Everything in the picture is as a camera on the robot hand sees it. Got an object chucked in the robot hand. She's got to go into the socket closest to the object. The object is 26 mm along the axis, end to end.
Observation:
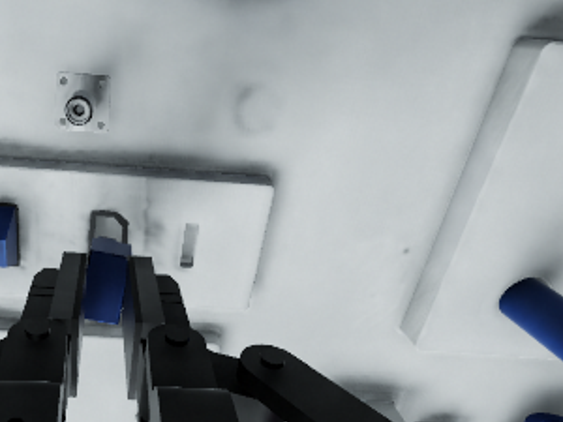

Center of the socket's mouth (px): x=107, y=241
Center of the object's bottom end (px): x=106, y=263
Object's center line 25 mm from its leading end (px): x=104, y=288
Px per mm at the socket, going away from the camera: 2.6
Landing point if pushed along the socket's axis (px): x=108, y=247
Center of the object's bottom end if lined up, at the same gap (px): x=106, y=256

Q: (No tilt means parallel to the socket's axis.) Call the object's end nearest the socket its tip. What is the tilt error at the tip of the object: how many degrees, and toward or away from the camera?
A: 9° away from the camera

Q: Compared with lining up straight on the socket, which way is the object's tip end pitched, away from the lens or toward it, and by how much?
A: Away from the lens, 9°

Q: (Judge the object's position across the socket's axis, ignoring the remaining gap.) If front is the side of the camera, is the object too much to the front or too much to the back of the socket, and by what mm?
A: Too much to the back, 2 mm.

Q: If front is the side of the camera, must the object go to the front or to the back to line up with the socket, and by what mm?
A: To the front, 2 mm.
